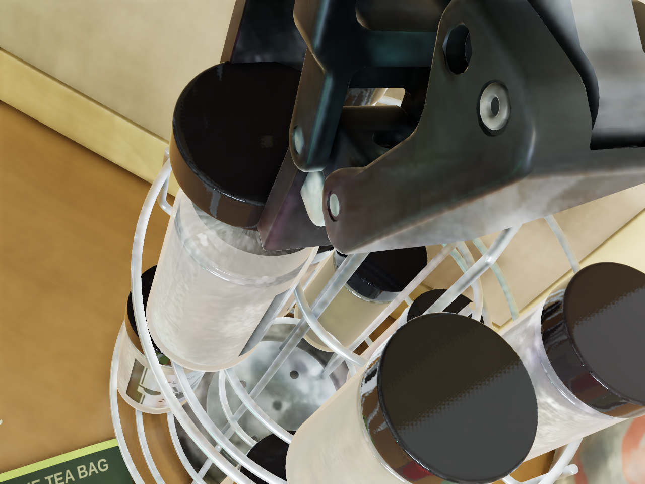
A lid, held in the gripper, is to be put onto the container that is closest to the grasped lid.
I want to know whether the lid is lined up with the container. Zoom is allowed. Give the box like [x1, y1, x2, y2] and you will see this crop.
[30, 20, 360, 350]
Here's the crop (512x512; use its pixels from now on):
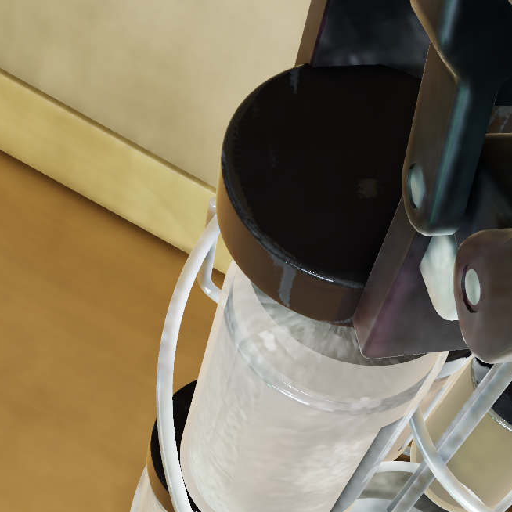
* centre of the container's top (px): (342, 304)
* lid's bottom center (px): (352, 211)
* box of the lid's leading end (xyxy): [216, 105, 482, 328]
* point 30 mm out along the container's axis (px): (384, 211)
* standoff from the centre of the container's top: 2.37 cm
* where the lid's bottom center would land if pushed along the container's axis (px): (322, 284)
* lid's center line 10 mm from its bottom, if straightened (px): (367, 175)
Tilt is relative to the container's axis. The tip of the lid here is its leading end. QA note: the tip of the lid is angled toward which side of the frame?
Right
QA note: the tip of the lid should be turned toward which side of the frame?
Left
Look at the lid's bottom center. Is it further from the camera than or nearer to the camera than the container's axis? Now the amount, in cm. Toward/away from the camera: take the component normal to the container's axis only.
further, 0.22 cm
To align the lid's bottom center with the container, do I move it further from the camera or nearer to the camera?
nearer
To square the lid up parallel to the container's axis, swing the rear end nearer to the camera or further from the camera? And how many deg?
further, 1°
